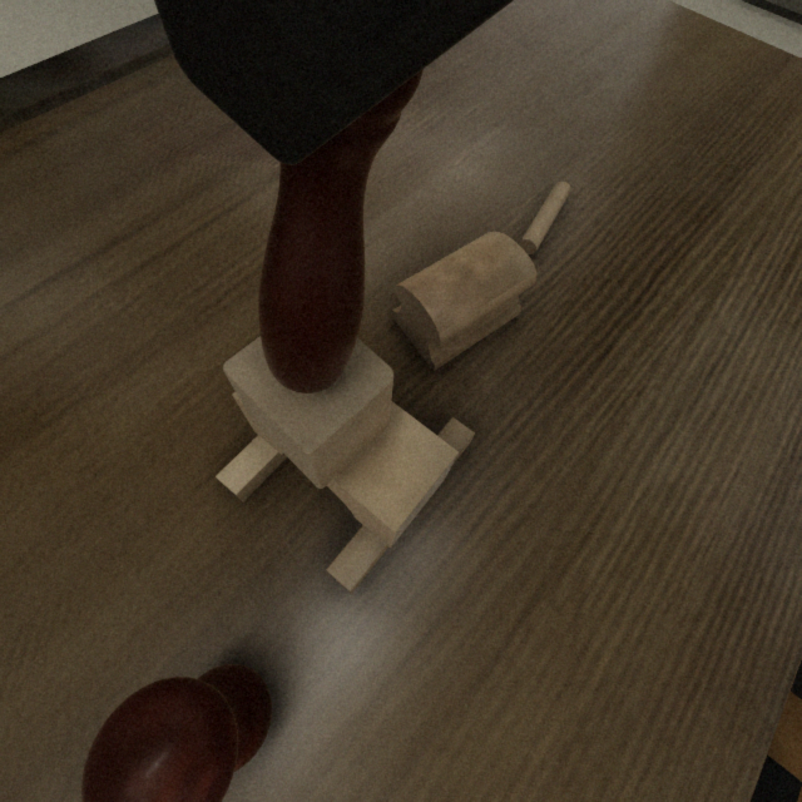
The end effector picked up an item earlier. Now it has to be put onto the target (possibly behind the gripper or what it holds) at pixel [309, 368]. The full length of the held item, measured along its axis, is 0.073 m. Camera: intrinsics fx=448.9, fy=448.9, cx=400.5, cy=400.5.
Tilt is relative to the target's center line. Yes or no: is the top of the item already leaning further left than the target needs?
no
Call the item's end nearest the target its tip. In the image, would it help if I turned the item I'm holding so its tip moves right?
Yes
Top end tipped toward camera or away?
toward
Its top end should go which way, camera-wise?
Away from the camera.
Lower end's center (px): [306, 361]
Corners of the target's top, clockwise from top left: [217, 363], [311, 296], [399, 374], [307, 455]
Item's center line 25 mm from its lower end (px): [313, 289]
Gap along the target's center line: 3 mm
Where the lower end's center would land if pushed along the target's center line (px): [308, 368]
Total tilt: 10°
